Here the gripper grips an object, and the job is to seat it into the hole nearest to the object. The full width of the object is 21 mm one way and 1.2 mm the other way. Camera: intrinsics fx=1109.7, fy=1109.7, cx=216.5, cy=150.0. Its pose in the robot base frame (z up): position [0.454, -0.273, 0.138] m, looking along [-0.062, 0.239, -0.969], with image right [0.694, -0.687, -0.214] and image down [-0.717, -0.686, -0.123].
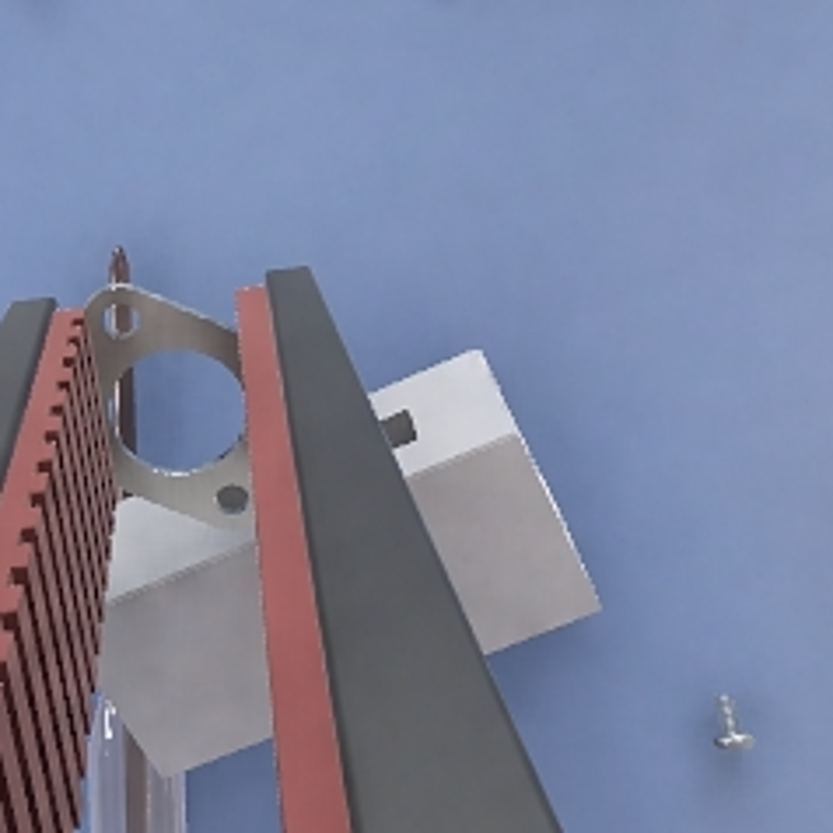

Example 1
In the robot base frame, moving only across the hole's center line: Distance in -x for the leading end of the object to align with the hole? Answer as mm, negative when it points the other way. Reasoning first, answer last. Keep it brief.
Move right ≈ 8.4 mm, along [0.95, -0.23, -0.23]
Move away from the camera ≈ 7.2 mm, along [-0.07, 0.54, -0.84]
x: 8.4 × 0.95 + 7.2 × -0.07 = 7.5 mm
So: -7.5

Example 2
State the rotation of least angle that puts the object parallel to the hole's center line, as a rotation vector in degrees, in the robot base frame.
[3, 0, -2]

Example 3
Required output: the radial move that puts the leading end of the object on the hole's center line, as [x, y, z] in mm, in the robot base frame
[7.4, 2.0, -8.0]

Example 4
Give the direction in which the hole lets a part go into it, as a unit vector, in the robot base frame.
[-0.31, -0.81, -0.50]

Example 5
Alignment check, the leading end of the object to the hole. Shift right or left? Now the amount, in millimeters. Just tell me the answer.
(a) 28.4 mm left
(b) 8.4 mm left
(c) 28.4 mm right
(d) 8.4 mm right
d

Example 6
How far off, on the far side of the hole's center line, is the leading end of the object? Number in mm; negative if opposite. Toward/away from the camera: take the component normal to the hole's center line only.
-7.2

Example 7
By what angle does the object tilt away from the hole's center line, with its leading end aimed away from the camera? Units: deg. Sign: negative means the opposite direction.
-3

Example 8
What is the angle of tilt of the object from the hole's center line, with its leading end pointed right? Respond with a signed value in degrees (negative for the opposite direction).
1

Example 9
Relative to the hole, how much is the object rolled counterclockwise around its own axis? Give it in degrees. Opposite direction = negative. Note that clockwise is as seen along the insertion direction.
2

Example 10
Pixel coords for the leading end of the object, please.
(248, 524)

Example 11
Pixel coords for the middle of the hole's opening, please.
(307, 468)

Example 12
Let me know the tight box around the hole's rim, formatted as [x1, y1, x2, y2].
[203, 408, 418, 529]

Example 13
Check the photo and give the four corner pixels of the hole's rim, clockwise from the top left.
(203, 495), (409, 408), (418, 439), (203, 529)

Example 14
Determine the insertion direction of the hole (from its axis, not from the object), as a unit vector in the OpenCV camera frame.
[0.45, 0.84, 0.31]

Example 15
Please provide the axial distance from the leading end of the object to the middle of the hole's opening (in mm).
2.9 mm

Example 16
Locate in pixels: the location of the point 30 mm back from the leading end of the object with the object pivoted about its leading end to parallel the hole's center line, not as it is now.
(111, 293)

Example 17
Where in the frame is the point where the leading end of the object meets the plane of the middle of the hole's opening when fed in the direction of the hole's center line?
(261, 544)

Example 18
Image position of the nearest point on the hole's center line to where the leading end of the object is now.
(296, 448)
